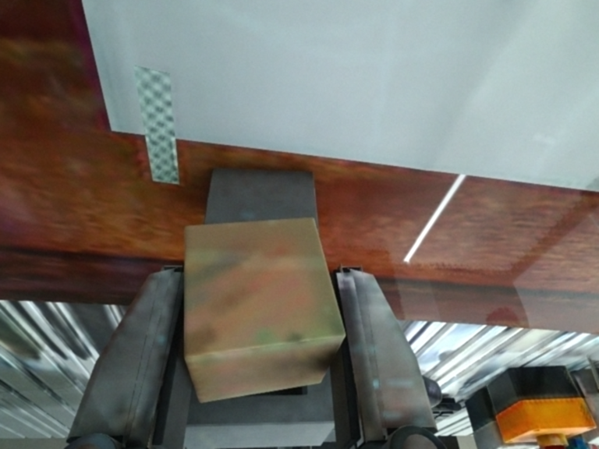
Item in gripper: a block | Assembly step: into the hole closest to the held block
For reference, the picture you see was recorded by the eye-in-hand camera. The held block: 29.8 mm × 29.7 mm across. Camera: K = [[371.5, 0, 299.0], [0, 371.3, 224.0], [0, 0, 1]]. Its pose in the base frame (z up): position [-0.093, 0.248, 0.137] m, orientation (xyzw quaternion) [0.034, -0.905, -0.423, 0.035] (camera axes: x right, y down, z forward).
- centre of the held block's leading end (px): [255, 334]
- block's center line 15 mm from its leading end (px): [257, 309]
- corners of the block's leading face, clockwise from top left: [196, 291], [299, 280], [321, 383], [199, 403]
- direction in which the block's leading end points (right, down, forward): [-0.12, 0.63, 0.77]
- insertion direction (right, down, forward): [-0.09, 0.64, 0.76]
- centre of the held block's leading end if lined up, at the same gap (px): [258, 307]
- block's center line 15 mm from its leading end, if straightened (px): [255, 308]
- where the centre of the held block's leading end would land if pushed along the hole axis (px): [255, 369]
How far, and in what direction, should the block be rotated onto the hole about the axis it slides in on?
9 degrees clockwise
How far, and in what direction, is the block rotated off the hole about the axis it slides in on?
9 degrees counterclockwise
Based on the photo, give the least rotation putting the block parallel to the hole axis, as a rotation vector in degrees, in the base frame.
[1, 0, 2]
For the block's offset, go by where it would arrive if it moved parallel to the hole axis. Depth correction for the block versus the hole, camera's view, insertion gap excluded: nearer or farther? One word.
farther
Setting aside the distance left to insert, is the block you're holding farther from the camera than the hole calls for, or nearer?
Nearer
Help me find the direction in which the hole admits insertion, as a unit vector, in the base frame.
[0.00, 1.00, 0.00]
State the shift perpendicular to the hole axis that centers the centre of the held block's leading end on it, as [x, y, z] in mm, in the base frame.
[-0.6, 0.0, -8.1]
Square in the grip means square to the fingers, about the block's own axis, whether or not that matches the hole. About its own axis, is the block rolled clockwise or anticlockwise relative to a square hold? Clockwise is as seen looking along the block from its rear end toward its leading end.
anticlockwise
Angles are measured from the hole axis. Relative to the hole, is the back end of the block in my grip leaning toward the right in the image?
Yes
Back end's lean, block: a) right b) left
a
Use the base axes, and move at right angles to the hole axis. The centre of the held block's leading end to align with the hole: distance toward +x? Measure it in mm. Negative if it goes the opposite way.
-0.6
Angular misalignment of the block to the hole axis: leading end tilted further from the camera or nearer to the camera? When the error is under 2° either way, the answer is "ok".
ok
